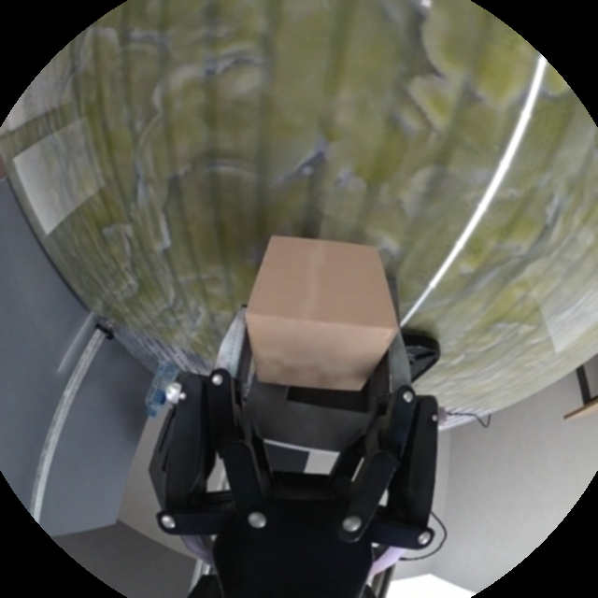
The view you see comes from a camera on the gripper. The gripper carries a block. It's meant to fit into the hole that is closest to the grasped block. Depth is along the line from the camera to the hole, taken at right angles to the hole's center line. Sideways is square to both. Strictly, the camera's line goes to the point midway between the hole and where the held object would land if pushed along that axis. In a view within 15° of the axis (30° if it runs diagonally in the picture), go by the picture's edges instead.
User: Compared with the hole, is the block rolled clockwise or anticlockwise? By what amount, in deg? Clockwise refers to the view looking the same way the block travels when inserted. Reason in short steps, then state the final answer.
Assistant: Across its leading end, its midline runs from (265, 340) to (358, 349)
Matched to the hole, that would run from (266, 337) to (358, 353)
So it's rolled about 6° anticlockwise
=> anticlockwise, 6 degrees
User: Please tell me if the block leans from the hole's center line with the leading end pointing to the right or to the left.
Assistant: right
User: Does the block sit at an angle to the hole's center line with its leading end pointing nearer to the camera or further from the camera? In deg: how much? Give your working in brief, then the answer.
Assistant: If it were straight, the block would be seen about 28° from end-on
It's seen about 34° from end-on
Its rear end leans 34 - 28 = 6° further from the camera, so its leading end points nearer to the camera
=> nearer, 6 degrees
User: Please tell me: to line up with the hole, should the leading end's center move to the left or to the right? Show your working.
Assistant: Leading end at (312, 345), hole at (340, 363)
Gap along the axis ≈ 4.4 mm
Pushed straight in, it lands at (311, 348)
Its miss has a component of 32.3 px to the left
Scale that way ≈ 1.51 px/mm
Offset = 32.3 / 1.51 = 21.4 mm
=> right
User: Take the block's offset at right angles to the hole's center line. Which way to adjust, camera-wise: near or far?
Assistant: Near.
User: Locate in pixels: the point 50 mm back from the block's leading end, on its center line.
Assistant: (322, 289)
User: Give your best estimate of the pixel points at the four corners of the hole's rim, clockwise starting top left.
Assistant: (302, 317), (385, 332), (383, 414), (283, 399)
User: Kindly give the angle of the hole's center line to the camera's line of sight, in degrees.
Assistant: 26 degrees
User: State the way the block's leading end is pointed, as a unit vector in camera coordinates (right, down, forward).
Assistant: [-0.06, 0.70, 0.71]
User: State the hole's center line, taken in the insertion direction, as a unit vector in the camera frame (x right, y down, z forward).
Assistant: [-0.05, 0.62, 0.78]
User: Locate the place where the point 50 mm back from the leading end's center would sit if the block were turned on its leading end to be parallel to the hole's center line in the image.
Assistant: (322, 297)
